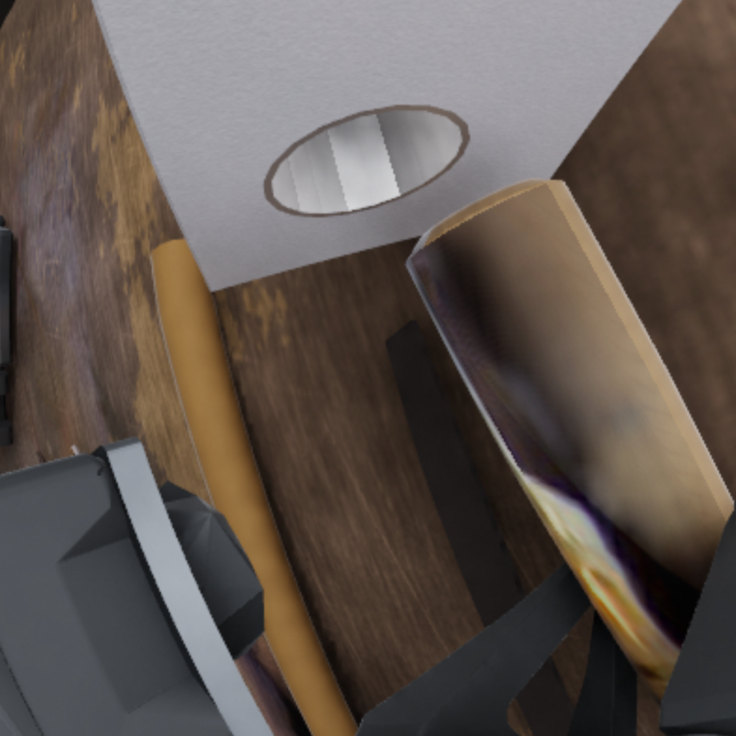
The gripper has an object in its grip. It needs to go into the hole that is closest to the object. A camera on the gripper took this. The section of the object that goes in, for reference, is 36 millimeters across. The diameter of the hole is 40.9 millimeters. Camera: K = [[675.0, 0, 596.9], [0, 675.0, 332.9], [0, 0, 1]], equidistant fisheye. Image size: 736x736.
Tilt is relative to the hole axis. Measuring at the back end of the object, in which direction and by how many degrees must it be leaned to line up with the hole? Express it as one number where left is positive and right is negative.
+9°
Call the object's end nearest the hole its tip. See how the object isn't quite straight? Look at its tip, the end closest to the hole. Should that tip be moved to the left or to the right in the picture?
Right
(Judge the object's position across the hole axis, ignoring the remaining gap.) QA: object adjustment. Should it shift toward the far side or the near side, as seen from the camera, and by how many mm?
Far side, 3.3 mm
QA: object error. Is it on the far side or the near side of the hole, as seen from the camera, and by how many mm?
Near side, 3.3 mm
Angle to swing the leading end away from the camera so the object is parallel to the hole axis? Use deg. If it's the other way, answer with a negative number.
+11
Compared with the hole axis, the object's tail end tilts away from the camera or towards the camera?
Away
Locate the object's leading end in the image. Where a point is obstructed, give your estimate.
[477, 210]
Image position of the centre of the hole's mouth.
[368, 166]
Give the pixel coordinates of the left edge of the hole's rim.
[276, 200]
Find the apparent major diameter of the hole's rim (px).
197
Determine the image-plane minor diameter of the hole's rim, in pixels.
87
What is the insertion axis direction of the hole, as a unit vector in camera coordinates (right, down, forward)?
[-0.35, -0.93, 0.11]
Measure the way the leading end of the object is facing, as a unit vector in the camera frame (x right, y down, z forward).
[-0.46, -0.88, -0.11]
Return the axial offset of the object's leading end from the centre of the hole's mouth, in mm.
18.3
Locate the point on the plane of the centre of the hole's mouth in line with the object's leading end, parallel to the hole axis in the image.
[450, 131]
